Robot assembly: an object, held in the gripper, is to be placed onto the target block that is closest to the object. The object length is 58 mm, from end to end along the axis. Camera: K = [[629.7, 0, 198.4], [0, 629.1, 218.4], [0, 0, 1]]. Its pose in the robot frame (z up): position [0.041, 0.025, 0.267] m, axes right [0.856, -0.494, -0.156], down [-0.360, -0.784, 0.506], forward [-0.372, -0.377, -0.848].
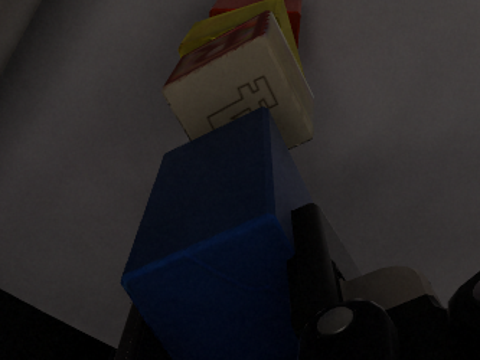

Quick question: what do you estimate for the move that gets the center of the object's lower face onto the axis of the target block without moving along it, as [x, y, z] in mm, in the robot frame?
[6.0, 13.2, 0.0]
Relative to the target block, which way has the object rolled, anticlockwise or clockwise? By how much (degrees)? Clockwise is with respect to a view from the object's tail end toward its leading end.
Clockwise, 1°
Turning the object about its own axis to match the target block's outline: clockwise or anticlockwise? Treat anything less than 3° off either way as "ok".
ok
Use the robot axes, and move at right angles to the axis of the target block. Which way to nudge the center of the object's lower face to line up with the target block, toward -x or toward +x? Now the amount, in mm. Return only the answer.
+x, 6.0 mm
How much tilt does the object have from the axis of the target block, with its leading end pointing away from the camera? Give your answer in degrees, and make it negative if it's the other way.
4
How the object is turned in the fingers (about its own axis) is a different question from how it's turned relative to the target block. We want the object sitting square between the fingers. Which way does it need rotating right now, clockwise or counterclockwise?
It needs rotating counterclockwise, by 3°.
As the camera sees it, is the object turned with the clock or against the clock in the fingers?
with
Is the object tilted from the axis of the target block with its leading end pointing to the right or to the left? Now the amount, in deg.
Left, 4°
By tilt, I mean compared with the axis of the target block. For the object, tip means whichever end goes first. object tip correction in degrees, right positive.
4
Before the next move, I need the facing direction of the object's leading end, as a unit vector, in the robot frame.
[-0.10, -0.01, -0.99]
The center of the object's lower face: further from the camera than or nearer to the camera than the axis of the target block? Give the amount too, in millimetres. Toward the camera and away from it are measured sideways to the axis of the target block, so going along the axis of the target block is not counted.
Further, 13.9 mm
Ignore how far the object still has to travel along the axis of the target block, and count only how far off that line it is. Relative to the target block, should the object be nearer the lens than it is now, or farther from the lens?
Nearer
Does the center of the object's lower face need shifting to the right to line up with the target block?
No
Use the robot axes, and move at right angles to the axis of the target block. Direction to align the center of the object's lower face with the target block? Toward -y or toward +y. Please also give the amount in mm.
+y, 13.2 mm
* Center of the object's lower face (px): [238, 178]
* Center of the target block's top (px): [237, 114]
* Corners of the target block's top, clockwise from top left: [157, 89], [262, 33], [316, 139], [214, 184]
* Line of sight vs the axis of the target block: 22°
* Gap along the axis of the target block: 7.1 mm
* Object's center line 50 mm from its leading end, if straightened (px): [210, 300]
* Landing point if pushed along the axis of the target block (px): [241, 166]
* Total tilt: 6°
